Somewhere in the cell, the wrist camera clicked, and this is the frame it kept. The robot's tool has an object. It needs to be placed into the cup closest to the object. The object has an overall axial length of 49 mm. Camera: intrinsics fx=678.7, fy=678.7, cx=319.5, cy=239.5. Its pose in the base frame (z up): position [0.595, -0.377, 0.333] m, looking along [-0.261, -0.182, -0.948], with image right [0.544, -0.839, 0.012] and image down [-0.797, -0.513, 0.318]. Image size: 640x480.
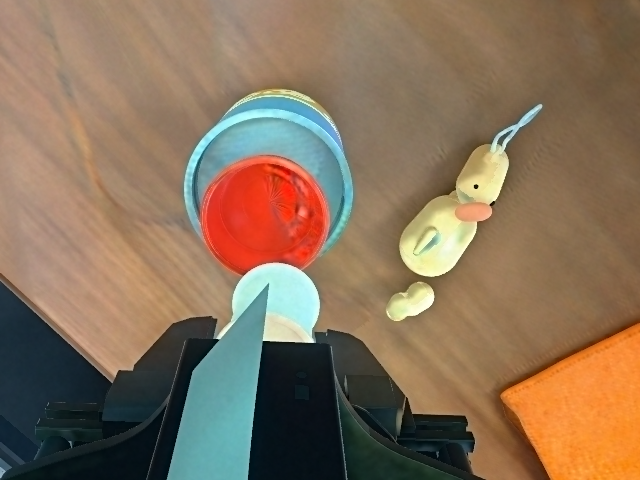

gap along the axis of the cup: 27.2 mm
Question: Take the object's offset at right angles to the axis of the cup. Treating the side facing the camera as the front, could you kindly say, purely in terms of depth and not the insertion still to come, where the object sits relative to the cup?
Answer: Behind it
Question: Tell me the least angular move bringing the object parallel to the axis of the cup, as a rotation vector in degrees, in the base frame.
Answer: [3, -3, 0]
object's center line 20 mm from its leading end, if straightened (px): (273, 330)
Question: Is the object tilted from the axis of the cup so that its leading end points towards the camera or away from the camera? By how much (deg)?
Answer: 4° away
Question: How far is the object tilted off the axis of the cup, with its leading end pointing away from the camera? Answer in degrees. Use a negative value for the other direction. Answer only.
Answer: 4
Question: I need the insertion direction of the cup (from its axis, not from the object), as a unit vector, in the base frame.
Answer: [0.00, 0.00, -1.00]
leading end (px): (276, 303)
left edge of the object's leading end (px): (233, 296)
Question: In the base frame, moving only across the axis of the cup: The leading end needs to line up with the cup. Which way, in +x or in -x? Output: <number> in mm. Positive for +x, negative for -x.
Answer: 14.8
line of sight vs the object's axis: 20°
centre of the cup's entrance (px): (264, 221)
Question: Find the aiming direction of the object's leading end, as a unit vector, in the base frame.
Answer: [-0.06, -0.05, -1.00]
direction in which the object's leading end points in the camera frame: [0.00, -0.24, 0.97]
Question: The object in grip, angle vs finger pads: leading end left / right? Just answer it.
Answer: right
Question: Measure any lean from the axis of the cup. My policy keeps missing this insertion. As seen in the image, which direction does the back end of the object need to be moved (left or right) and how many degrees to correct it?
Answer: Right, 2 degrees
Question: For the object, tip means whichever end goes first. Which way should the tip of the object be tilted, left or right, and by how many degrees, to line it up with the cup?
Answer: Left, 2 degrees
